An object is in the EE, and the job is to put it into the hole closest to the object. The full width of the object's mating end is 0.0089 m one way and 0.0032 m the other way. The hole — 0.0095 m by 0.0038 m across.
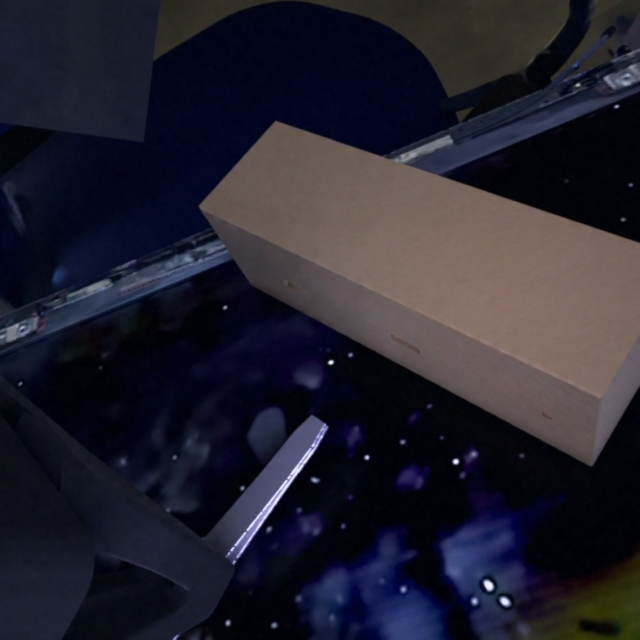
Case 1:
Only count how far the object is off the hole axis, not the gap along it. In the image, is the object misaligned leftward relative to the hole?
Yes

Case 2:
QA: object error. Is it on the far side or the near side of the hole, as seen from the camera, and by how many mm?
Far side, 5.3 mm

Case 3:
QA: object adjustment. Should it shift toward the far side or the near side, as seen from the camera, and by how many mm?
Near side, 5.3 mm

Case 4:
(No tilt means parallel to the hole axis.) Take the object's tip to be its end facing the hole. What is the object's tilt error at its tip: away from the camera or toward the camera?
The tip is off by 4° toward the camera.

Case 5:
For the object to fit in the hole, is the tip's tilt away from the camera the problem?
No

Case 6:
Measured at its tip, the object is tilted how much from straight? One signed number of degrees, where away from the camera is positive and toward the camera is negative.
-4°
